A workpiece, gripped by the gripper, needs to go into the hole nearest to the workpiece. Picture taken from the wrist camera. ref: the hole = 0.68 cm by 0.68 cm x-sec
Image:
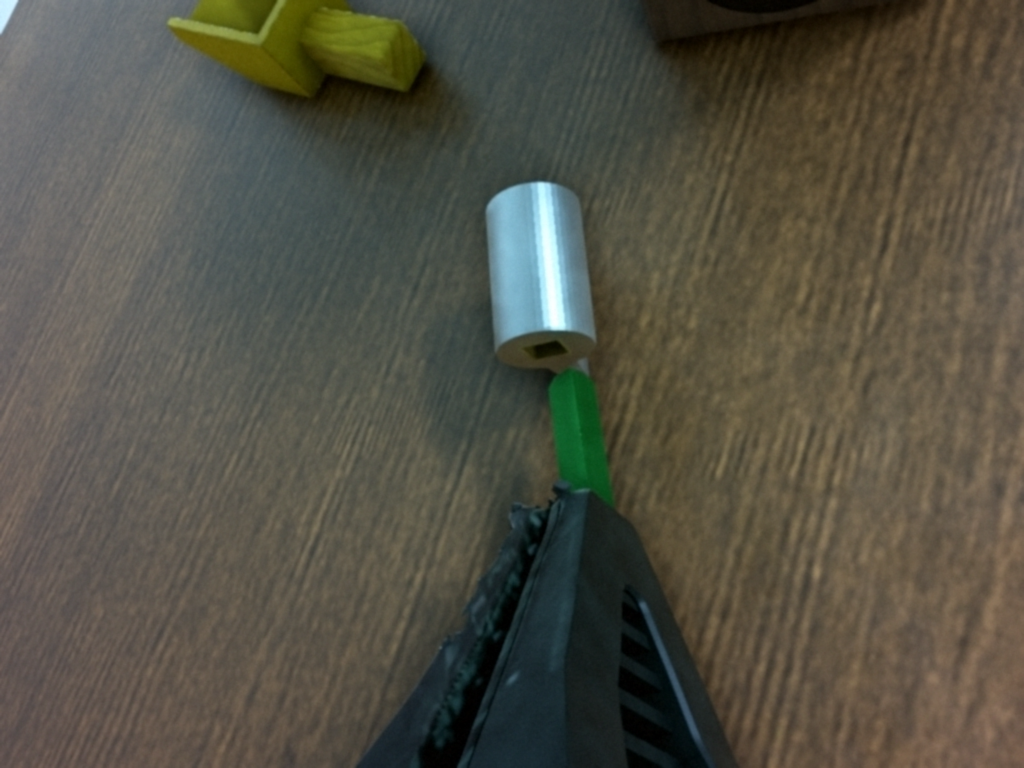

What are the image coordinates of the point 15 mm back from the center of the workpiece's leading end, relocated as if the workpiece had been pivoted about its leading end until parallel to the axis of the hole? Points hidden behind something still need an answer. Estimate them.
[578, 456]

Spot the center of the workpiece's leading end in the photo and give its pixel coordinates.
[569, 373]

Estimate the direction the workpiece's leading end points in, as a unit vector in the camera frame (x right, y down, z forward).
[-0.08, -0.86, 0.50]

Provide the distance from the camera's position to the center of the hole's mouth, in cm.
12.7 cm

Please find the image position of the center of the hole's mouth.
[545, 350]

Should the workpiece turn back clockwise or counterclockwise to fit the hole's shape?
clockwise

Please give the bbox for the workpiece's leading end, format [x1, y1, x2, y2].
[549, 363, 589, 383]

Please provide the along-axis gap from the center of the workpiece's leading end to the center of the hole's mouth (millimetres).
5.0

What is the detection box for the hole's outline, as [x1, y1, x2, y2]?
[521, 339, 569, 360]

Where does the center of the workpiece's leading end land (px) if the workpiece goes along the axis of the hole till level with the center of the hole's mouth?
[566, 347]

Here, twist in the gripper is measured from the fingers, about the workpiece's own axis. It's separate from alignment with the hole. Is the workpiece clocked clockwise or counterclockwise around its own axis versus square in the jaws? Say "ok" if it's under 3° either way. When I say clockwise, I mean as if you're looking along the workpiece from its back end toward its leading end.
counterclockwise

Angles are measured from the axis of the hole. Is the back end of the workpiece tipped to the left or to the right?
right

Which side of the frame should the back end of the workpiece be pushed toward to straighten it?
Left

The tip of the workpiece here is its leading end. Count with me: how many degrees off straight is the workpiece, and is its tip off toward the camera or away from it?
10 degrees, away from the camera.

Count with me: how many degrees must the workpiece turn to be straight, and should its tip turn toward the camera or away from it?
10 degrees, toward the camera.
